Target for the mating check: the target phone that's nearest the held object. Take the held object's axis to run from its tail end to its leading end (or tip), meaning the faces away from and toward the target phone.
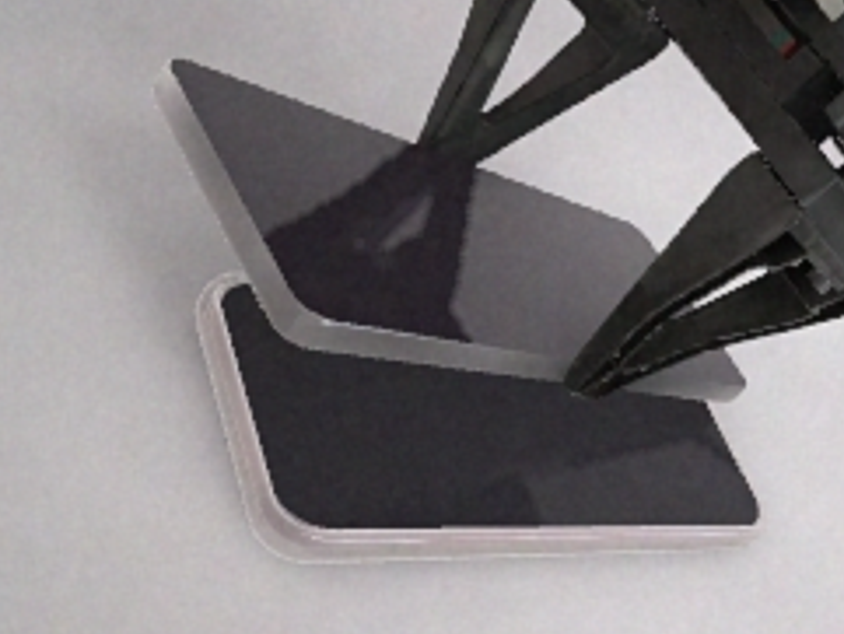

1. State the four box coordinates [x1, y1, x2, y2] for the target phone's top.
[208, 273, 772, 533]
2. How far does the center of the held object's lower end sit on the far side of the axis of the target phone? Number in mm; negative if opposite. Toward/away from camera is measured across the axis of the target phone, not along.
20
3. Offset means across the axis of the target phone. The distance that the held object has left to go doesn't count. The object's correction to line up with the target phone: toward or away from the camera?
Toward
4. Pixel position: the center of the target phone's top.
[530, 418]
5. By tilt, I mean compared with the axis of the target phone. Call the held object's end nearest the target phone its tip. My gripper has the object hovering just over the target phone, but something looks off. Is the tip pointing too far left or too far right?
Too far left.
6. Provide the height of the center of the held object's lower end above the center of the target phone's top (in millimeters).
18 mm
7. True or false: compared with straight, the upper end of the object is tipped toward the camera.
False
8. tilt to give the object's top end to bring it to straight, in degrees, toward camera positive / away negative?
+8°
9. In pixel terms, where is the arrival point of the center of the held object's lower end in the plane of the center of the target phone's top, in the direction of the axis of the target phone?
[473, 324]
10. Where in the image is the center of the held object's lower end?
[503, 279]
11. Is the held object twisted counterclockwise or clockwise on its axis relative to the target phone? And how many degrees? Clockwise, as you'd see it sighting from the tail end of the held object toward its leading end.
Counterclockwise, 9 degrees
